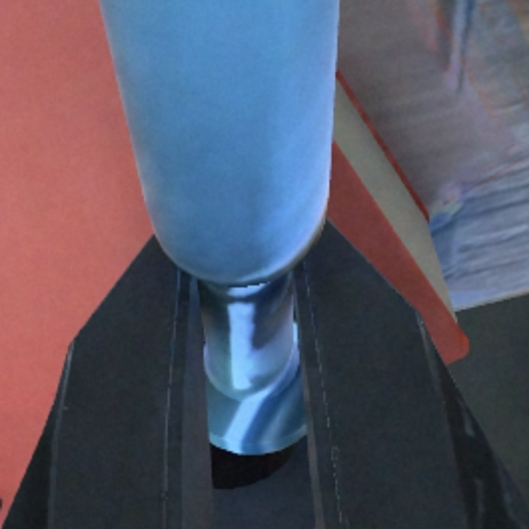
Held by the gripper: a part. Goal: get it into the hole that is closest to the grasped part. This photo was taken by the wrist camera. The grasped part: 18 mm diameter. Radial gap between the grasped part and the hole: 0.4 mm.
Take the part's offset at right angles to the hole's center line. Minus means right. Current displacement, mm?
-3.6 mm

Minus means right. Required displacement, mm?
3.6 mm

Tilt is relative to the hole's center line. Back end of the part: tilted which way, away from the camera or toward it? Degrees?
Toward the camera, 6°

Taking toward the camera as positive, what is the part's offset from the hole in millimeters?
-2.3 mm

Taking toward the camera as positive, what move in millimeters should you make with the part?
2.3 mm

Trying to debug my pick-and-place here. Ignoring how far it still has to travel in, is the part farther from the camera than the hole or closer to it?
Farther
